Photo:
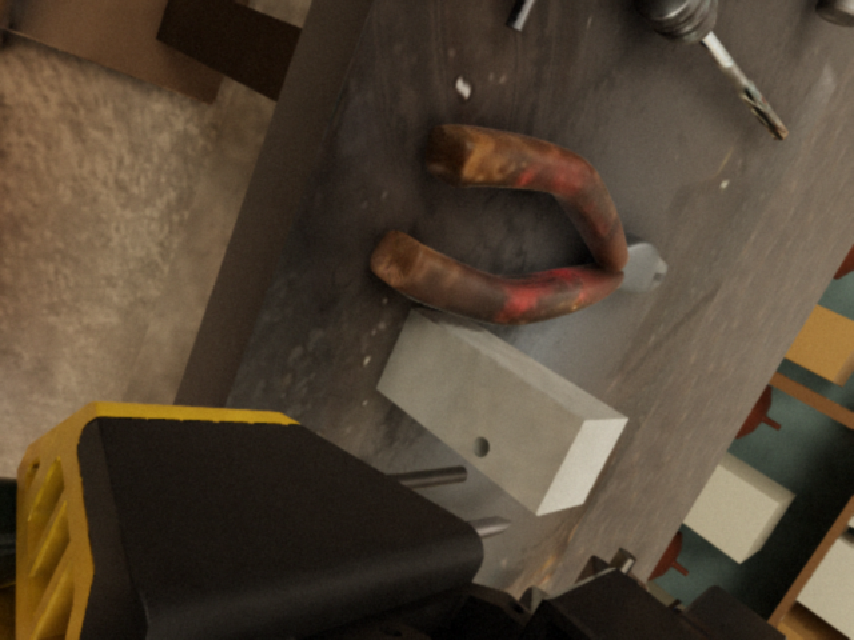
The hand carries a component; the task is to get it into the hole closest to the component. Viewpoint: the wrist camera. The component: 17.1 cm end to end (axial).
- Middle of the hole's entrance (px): (480, 447)
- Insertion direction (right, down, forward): [0.61, 0.09, 0.78]
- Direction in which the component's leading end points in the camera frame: [0.62, 0.12, 0.78]
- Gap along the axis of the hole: 8.8 mm
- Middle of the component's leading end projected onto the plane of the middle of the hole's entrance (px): (478, 471)
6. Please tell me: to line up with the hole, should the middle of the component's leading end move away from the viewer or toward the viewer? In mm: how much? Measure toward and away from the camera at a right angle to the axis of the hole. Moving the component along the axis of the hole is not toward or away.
1.9 mm toward
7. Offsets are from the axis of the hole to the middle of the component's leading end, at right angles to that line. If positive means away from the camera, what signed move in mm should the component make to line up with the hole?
-1.9 mm
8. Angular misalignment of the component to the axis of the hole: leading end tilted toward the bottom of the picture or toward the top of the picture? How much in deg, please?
1 degree down
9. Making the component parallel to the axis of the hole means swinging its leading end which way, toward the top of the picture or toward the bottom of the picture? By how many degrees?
1 degree up
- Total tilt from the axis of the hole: 1 degree
